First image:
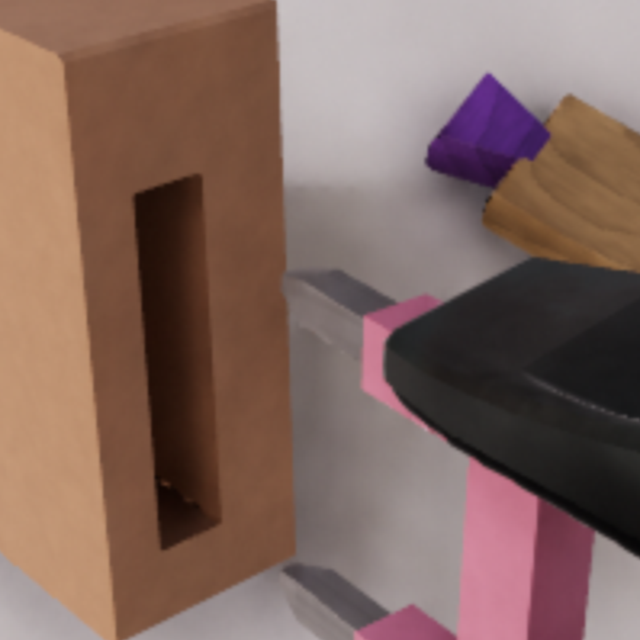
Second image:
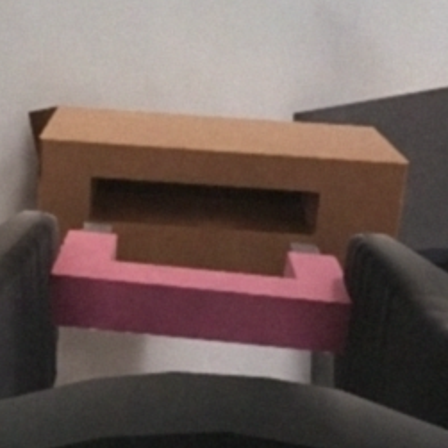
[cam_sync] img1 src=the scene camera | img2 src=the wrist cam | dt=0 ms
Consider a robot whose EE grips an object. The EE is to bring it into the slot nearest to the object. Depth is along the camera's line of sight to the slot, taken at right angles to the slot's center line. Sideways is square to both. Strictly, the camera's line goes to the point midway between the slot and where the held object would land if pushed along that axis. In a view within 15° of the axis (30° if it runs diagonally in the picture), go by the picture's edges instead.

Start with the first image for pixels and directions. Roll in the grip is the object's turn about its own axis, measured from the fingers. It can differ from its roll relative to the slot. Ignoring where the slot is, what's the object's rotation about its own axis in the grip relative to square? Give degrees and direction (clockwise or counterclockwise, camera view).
3° clockwise
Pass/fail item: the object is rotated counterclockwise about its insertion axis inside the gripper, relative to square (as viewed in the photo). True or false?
False
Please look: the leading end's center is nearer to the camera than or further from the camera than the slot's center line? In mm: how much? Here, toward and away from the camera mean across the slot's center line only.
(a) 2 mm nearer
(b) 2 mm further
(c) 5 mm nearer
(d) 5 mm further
b
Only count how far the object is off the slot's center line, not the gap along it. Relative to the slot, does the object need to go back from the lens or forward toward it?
Forward toward the lens, 2 mm.
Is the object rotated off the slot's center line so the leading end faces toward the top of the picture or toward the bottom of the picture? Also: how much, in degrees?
Up, 2°
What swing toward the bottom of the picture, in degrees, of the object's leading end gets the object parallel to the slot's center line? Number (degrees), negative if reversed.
2
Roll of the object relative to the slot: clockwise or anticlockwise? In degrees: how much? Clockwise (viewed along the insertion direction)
Clockwise, 2°
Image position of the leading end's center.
(287, 433)
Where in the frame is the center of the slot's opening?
(180, 369)
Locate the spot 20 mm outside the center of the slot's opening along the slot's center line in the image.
(294, 440)
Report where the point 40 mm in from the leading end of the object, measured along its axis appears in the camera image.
(558, 618)
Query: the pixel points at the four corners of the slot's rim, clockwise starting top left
(132, 193), (201, 171), (221, 523), (160, 552)
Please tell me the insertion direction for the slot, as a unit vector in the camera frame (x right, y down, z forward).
[-0.67, -0.34, 0.66]
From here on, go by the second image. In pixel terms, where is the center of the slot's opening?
(204, 206)
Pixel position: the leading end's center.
(198, 239)
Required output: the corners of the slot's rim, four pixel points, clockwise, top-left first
(90, 176), (320, 192), (315, 235), (88, 220)
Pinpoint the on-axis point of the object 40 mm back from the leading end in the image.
(201, 314)
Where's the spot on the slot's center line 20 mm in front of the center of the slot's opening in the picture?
(207, 235)
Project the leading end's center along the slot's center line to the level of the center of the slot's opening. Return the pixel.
(196, 214)
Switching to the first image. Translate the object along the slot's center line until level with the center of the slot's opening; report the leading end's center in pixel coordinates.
(194, 375)
